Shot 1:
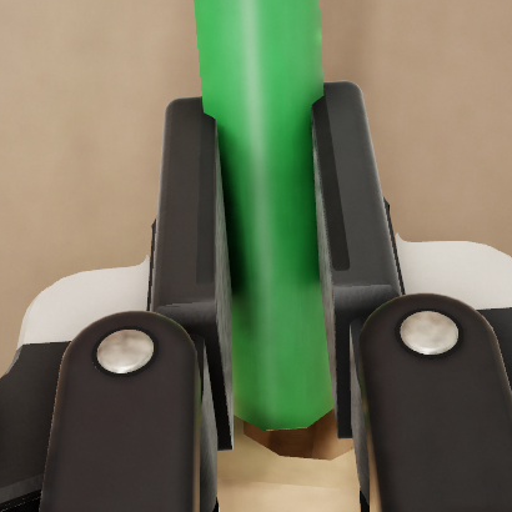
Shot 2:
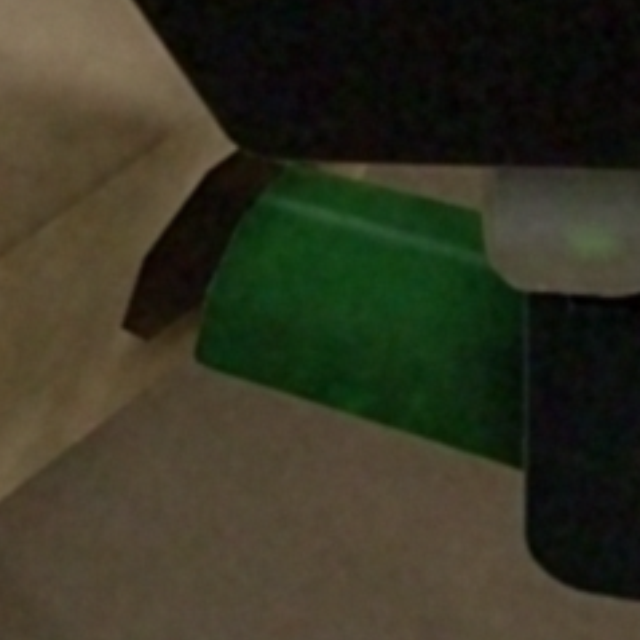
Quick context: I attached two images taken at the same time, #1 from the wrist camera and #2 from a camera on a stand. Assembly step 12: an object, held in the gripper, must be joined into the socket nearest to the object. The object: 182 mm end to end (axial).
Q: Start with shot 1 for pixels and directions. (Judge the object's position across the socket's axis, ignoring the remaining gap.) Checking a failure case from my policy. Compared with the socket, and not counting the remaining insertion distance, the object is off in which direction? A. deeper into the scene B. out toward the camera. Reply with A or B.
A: A
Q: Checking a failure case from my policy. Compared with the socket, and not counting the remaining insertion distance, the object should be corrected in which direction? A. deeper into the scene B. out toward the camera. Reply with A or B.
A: B
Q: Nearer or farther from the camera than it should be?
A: farther
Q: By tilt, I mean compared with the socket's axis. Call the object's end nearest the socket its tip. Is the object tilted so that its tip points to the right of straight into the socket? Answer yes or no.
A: yes
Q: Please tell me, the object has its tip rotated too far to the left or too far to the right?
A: Too far to the right.
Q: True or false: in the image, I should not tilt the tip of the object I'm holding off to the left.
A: False
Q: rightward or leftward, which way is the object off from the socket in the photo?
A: leftward
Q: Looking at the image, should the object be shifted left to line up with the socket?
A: No
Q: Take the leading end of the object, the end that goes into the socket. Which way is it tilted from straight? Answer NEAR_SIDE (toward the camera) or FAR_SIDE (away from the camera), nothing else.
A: FAR_SIDE
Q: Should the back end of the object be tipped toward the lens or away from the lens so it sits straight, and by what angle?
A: Away from the lens, 8.2°
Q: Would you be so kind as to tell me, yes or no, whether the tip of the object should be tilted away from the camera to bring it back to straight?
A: No
